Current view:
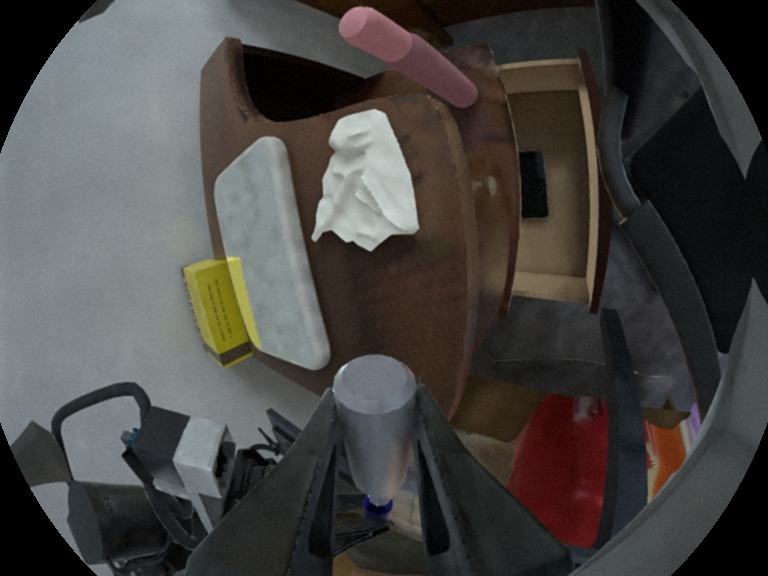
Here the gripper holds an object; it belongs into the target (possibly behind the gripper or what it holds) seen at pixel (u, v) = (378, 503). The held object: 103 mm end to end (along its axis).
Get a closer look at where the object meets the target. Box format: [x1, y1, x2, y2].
[310, 430, 410, 530]
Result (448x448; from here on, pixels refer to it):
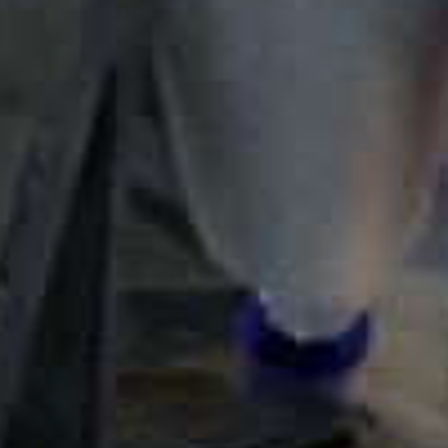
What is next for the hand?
Tilt the object's back end 5° right and 5° away from the camera, pivoting on its leading end. Then push it straight in.
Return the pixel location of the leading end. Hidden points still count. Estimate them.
(313, 295)
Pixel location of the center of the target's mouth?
(304, 327)
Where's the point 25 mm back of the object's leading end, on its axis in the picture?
(308, 222)
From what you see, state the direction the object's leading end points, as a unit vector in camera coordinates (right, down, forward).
[0.01, 0.89, 0.45]
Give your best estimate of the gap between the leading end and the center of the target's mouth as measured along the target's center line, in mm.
10
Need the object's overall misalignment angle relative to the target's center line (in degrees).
7
